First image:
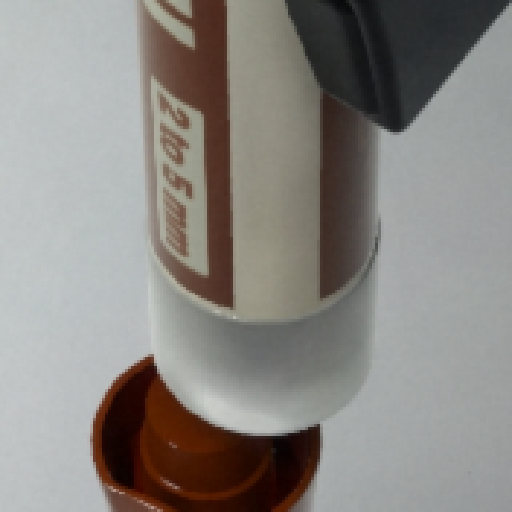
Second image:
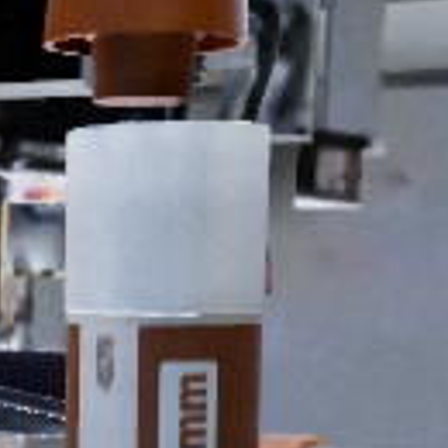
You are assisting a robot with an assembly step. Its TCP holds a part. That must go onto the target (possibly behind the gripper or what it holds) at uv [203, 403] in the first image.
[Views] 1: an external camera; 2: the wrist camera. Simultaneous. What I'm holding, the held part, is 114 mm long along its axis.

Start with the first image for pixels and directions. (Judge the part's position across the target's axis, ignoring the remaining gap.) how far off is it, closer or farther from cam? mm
farther, 4 mm
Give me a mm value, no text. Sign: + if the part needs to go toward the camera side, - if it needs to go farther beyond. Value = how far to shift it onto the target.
4
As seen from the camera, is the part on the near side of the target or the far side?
far
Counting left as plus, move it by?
5 mm
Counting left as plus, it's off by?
-5 mm
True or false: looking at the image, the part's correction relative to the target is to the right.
False
